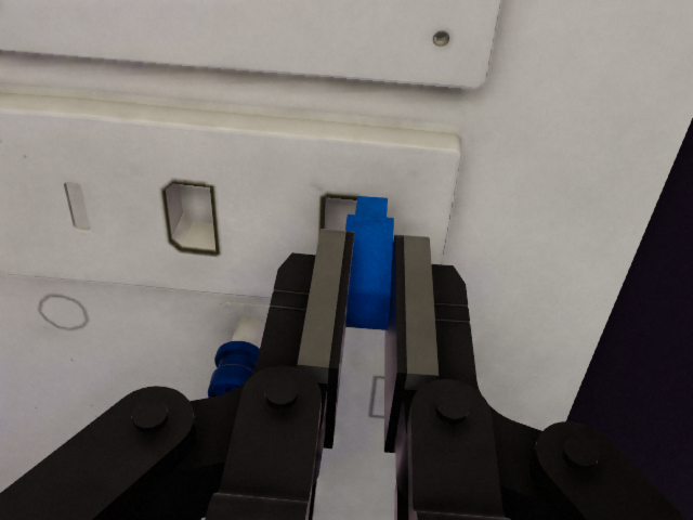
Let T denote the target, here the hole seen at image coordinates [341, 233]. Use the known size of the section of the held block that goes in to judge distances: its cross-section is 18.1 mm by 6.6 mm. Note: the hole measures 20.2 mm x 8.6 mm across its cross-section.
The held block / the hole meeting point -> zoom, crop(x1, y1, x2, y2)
crop(210, 60, 480, 330)
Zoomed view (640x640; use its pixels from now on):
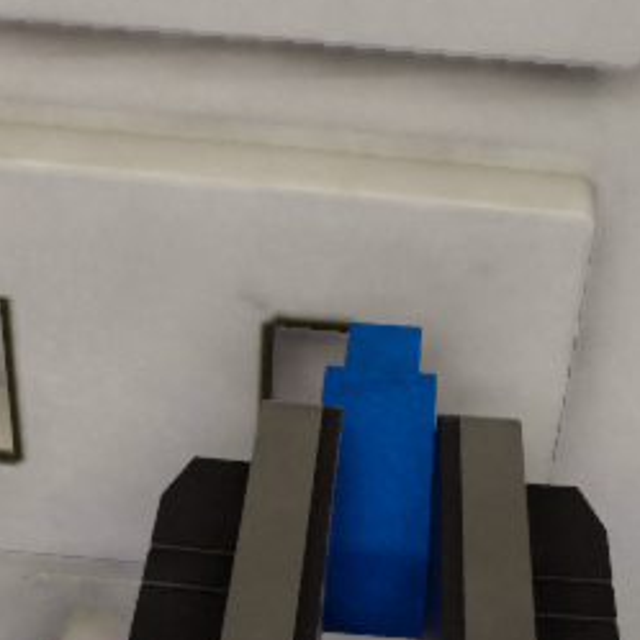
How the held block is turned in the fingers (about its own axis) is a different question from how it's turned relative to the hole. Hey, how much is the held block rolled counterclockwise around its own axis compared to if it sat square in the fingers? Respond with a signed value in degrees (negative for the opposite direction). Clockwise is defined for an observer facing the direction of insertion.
3
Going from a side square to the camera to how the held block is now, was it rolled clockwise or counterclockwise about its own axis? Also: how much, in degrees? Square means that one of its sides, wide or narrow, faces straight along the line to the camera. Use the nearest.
counterclockwise, 2°
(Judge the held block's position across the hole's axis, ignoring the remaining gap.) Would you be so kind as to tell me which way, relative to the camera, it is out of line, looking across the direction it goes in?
Toward the camera
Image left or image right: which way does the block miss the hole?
Image right
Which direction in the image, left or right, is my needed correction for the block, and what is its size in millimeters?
Left, 7 mm
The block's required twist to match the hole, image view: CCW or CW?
CW
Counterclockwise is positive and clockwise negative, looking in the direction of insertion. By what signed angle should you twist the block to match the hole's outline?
-3°
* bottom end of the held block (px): (383, 402)
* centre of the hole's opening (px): (311, 410)
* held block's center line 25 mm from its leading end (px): (369, 588)
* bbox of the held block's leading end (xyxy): [347, 321, 422, 477]
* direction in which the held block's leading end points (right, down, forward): [0.07, -0.64, 0.76]
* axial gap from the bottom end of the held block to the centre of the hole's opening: 13 mm
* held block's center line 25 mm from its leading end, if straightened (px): (369, 589)
